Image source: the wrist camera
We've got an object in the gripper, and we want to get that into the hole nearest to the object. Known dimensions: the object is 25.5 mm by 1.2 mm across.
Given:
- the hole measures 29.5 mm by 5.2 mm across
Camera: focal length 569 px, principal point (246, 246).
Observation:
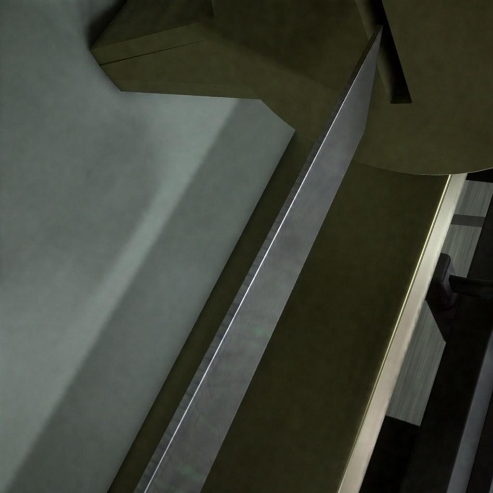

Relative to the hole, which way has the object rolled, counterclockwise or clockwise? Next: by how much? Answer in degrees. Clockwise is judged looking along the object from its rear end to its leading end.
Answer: 22° clockwise
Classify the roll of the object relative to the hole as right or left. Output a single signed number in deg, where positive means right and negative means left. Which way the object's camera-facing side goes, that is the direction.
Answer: 22
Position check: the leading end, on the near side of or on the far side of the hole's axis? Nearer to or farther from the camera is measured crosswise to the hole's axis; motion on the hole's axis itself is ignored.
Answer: Far side
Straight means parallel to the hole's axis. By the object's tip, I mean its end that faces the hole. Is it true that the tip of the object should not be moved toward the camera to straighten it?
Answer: No
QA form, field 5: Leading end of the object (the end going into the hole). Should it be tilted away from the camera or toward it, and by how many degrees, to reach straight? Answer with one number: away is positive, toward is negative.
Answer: -10°
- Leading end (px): (370, 81)
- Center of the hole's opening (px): (384, 49)
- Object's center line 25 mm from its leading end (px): (332, 160)
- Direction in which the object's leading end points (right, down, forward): [0.40, -0.73, 0.55]
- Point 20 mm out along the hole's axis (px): (350, 121)
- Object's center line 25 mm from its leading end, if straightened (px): (327, 174)
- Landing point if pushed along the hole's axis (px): (379, 63)
